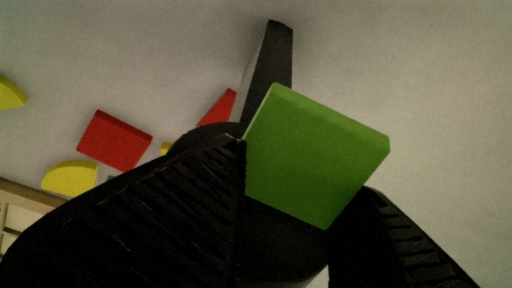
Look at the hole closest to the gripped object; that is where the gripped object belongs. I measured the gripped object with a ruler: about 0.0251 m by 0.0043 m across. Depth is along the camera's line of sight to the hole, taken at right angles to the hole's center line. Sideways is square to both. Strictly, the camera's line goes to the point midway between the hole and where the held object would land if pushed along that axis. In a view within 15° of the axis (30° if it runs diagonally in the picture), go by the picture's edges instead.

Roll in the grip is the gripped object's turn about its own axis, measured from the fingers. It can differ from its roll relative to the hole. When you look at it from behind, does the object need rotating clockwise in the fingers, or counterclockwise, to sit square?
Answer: counterclockwise

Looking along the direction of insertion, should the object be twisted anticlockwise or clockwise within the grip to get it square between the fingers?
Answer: anticlockwise

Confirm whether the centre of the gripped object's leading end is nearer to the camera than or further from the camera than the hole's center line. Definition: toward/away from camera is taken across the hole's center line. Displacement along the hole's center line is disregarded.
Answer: nearer

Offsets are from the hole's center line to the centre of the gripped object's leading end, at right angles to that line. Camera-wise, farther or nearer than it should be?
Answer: Nearer

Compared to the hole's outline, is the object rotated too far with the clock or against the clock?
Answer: with

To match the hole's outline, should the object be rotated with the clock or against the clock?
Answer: against

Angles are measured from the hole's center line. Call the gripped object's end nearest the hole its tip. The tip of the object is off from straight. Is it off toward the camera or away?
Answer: toward

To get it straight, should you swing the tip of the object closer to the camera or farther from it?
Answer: farther
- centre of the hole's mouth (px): (256, 193)
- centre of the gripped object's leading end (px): (274, 201)
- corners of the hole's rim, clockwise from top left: (204, 164), (308, 202), (307, 222), (199, 183)
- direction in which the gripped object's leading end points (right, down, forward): [-0.41, 0.69, 0.60]
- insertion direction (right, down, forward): [-0.38, 0.64, 0.67]
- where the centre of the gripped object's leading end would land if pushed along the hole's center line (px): (262, 218)
